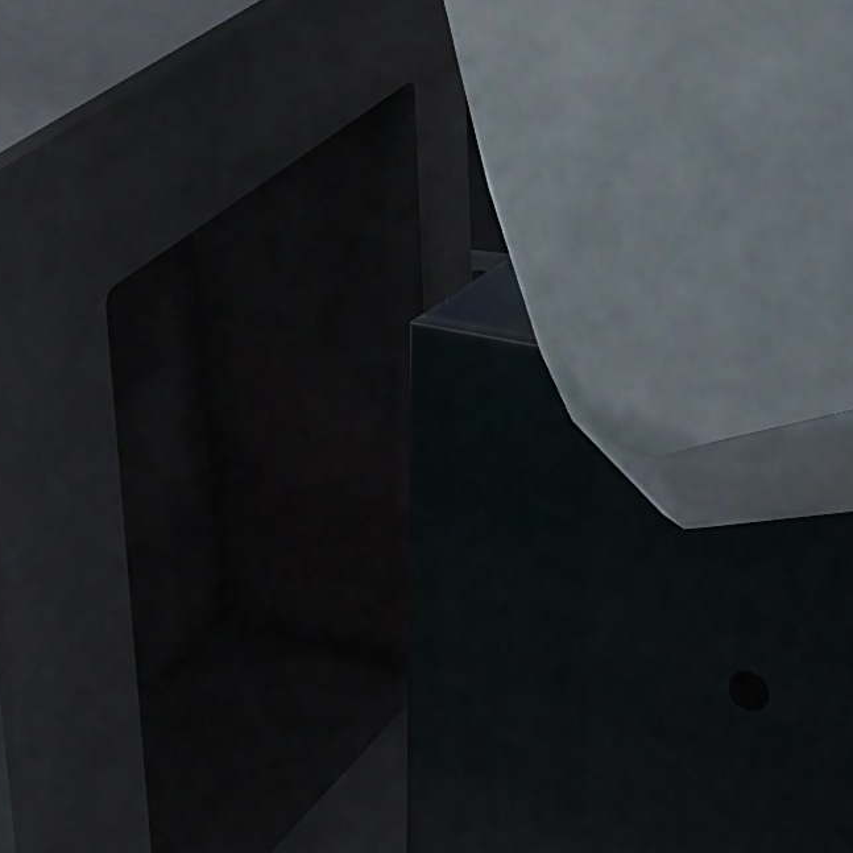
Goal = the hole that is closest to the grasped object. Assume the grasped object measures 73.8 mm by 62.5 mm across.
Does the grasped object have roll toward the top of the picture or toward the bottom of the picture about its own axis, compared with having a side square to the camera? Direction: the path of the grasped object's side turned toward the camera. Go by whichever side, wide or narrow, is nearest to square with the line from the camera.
Down
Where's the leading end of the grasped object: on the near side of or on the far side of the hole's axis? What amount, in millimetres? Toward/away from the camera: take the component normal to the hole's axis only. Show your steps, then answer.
Leading end at (536, 557), hole at (292, 506)
Gap along the axis ≈ 26.4 mm
Pushed straight in, it lands at (317, 511)
Its miss has a component of 25.4 px to the far side
Scale that way ≈ 4.02 px/mm
Offset = 25.4 / 4.02 = 6.3 mm
Answer: Far side, 6.3 mm
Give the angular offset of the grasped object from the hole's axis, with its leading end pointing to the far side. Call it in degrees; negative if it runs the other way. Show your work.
Leading end at (536, 557)
30 mm back along its center line: (806, 617)
If it were straight, that would be at (807, 614)
The difference has a component of 0.3 px to the near side
At about 2.83 px/mm, that's 0.3 / 2.83 = 0.1 mm
Its back end leans asin(0.1 / 30) = 0° that way
Answer: 0
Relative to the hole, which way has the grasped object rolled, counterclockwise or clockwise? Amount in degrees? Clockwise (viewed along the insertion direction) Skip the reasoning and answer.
Clockwise, 5°
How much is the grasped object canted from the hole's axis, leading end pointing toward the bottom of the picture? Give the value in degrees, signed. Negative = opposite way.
-1
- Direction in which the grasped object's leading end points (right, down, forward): [-0.86, -0.14, 0.50]
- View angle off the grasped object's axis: 68°
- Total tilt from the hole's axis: 1°
